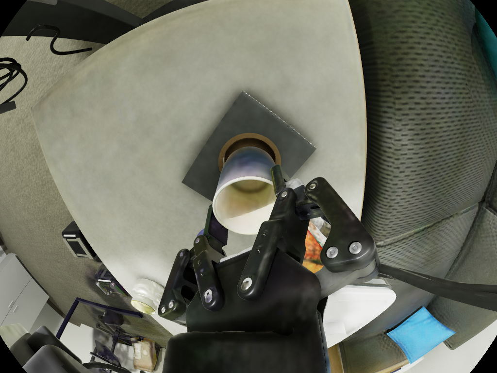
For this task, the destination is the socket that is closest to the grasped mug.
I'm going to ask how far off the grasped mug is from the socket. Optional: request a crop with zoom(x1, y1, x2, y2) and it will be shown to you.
zoom(180, 110, 300, 230)
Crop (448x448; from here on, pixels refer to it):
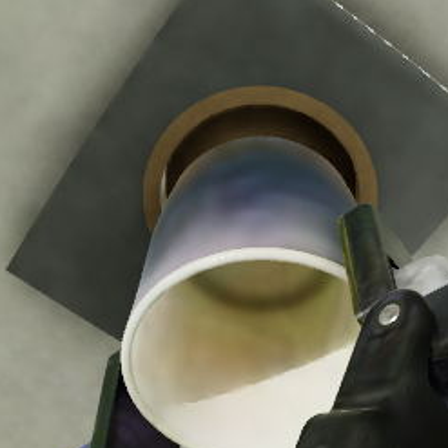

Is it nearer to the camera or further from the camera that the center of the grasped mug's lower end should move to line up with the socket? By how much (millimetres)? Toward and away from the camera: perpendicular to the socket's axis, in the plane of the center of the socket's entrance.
0.3 mm nearer

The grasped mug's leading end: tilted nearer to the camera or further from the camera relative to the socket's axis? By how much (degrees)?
7.4° nearer

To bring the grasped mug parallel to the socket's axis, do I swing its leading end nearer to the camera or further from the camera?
Further
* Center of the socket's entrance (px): [260, 201]
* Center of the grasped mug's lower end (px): [260, 220]
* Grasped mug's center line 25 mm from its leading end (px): [261, 267]
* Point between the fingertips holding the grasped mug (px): [252, 296]
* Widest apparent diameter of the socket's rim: 199 px
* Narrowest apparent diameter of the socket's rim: 185 px
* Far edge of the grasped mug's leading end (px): [258, 295]
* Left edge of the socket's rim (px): [160, 199]
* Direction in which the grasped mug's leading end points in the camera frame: [0.00, -0.57, 0.82]
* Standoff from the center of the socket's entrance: 14.4 mm
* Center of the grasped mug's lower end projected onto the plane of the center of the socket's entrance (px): [261, 202]
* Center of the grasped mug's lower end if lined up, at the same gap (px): [259, 219]
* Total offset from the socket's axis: 0.5 mm
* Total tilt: 7.5°
